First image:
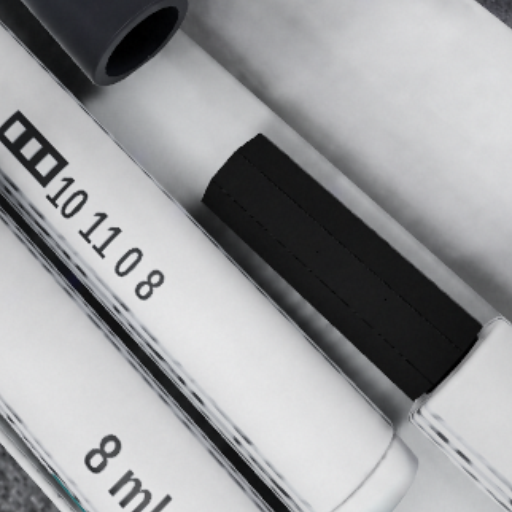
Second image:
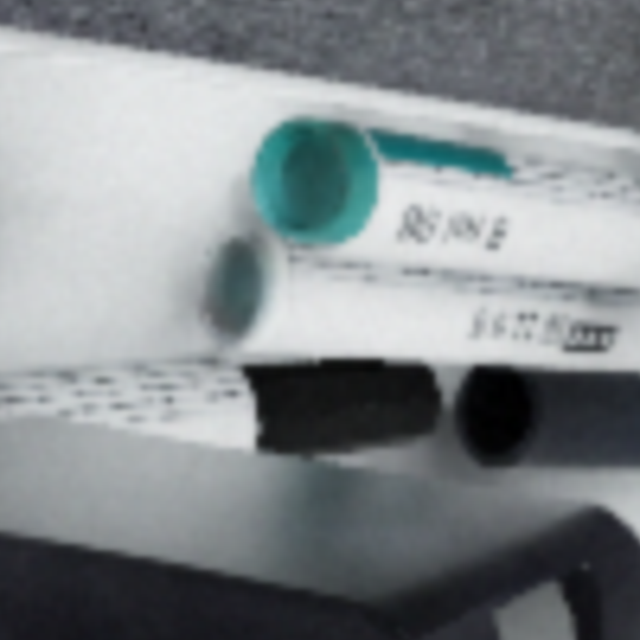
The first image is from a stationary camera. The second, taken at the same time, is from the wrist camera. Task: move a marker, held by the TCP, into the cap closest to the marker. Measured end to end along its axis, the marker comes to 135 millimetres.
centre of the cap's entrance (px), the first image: [141, 40]
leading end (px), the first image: [234, 168]
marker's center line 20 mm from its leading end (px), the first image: [341, 265]
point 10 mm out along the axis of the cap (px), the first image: [183, 85]
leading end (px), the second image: [408, 398]
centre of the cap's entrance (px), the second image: [497, 409]
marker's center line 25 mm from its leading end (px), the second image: [288, 411]
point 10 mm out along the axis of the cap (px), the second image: [455, 406]
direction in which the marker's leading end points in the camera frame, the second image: [0.68, 0.07, 0.73]
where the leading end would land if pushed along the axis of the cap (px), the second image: [520, 406]
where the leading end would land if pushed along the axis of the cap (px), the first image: [121, 46]
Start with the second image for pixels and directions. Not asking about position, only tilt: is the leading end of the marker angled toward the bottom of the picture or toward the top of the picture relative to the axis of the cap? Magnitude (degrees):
up, 7°
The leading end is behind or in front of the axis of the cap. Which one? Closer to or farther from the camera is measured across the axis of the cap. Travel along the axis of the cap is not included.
in front
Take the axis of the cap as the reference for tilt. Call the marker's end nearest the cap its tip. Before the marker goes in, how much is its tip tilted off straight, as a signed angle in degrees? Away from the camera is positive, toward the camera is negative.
+3°
